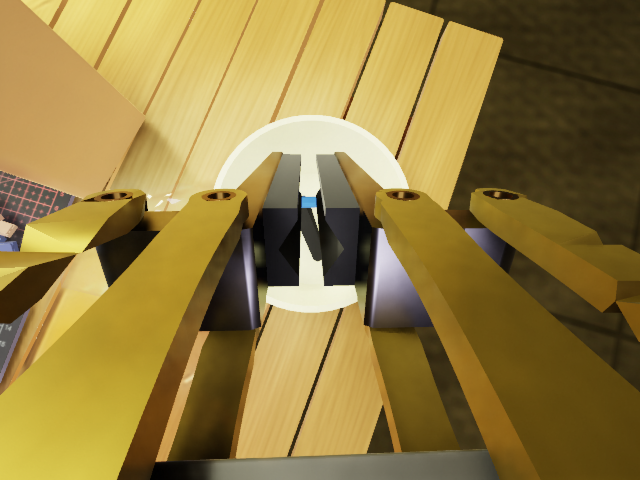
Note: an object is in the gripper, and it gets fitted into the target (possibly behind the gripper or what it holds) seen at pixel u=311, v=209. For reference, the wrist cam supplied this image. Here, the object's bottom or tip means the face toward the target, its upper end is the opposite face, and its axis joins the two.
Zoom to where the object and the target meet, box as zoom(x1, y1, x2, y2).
zoom(100, 10, 470, 380)
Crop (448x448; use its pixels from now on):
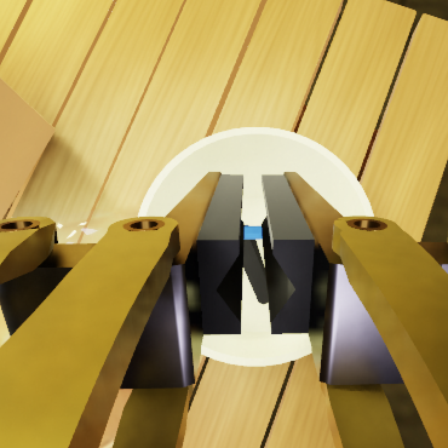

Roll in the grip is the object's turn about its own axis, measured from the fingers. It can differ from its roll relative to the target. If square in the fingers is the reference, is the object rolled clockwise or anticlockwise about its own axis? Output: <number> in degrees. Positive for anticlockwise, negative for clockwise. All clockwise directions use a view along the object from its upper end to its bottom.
1

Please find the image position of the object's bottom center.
(252, 234)

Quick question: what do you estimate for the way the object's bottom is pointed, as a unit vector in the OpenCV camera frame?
[-0.04, 0.13, 0.99]

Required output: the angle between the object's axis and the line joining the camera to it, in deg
14

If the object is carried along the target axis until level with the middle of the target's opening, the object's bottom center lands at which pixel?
(254, 240)

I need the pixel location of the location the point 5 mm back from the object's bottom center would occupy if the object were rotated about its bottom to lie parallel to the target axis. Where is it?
(252, 230)
